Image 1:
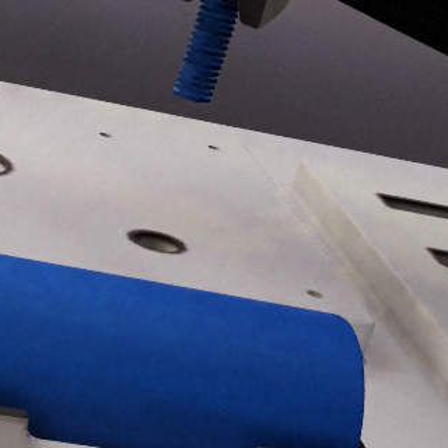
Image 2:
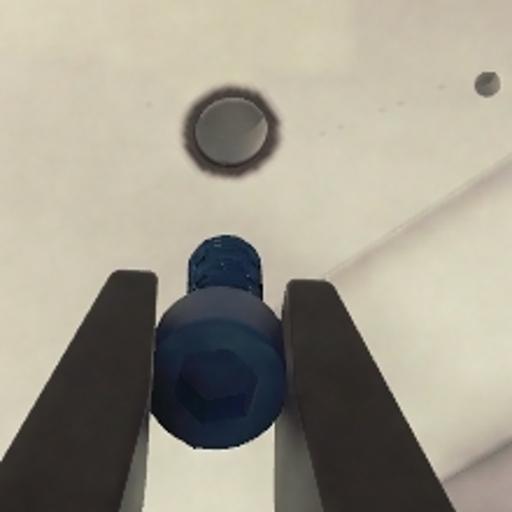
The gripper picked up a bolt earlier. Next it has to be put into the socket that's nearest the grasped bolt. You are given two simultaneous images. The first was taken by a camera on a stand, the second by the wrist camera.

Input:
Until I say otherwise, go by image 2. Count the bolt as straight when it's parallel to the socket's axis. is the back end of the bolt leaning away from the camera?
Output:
no
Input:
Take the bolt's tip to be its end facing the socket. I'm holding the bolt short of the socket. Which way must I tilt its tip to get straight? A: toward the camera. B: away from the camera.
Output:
A
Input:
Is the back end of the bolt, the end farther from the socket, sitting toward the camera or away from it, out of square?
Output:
Toward the camera
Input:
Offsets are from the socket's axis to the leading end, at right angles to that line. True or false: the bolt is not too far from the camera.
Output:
False
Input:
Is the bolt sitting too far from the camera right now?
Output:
Yes
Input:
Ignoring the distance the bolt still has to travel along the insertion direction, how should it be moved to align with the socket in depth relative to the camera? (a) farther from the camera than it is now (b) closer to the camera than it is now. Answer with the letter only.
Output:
b
